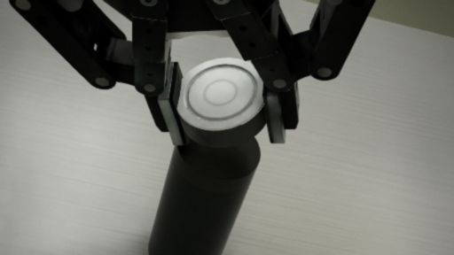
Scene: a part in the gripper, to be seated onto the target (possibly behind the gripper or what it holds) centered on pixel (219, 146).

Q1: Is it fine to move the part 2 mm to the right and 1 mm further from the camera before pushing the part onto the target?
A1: No. Tilt the part's top 21 degrees to the right and 11 degrees further from the camera, pivoting on its bottom. Then make that move, and slide it straight on.
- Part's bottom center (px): [225, 111]
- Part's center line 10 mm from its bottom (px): [221, 96]
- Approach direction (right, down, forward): [-0.23, 0.68, 0.70]
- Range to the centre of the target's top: 33.3 cm
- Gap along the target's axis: 24 mm
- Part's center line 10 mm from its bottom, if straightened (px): [230, 95]
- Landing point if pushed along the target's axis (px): [213, 146]
